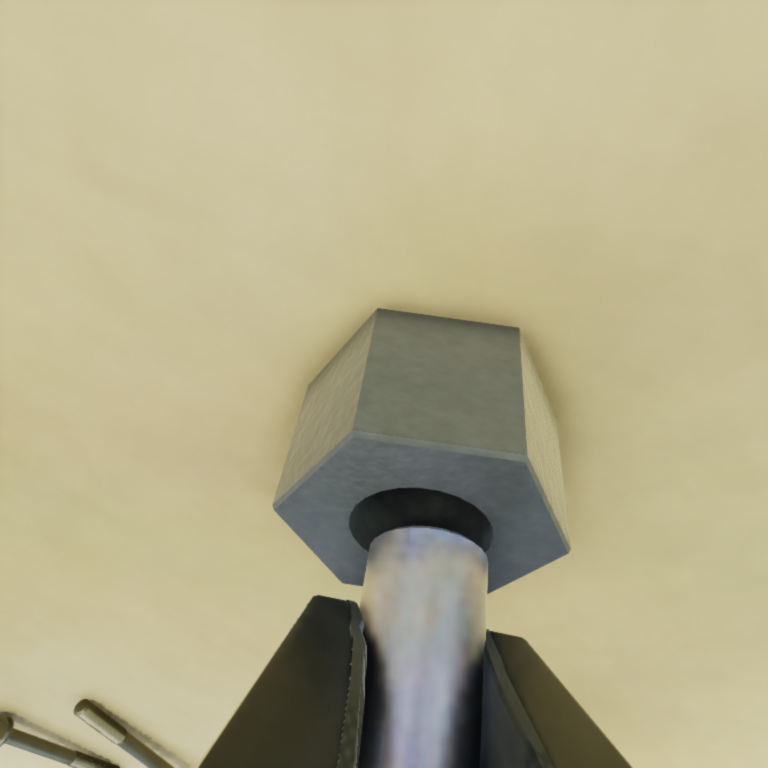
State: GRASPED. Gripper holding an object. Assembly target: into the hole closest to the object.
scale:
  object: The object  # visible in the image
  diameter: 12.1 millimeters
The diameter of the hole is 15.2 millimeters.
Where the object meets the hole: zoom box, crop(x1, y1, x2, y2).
crop(220, 348, 640, 768)
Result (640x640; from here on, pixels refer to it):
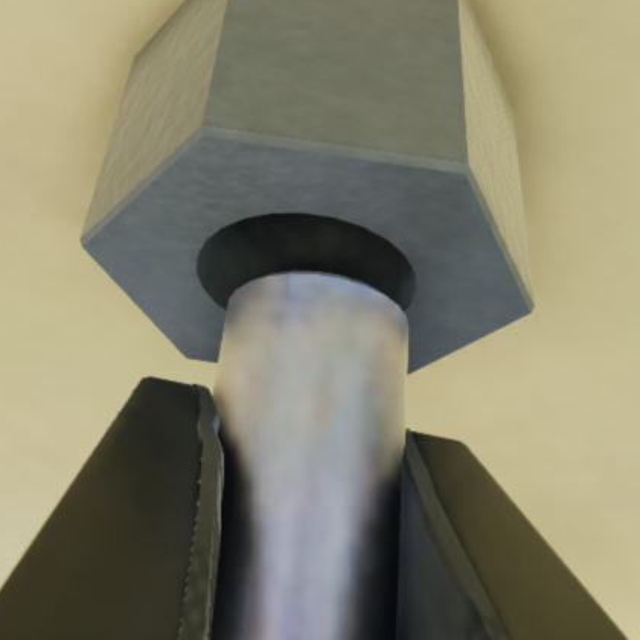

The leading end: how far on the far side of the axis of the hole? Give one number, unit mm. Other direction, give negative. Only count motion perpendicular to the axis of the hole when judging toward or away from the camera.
0

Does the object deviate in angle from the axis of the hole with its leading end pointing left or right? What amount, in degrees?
right, 1.2 degrees

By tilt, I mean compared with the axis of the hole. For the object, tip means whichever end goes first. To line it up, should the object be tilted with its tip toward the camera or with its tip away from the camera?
Tilt it 4.5° with its tip away from the camera.

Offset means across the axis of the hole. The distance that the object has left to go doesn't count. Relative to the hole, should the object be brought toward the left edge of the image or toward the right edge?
It should be brought toward the left edge.
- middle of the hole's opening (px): (305, 280)
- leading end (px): (317, 310)
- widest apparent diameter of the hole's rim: 222 px
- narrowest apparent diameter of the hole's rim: 122 px
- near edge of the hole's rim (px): (309, 212)
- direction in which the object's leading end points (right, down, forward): [0.14, -0.74, 0.66]
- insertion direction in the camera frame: [0.12, -0.69, 0.72]
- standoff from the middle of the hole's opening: 2 mm
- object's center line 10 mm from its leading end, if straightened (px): (306, 459)
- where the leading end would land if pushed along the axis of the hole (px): (319, 281)
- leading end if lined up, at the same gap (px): (302, 309)
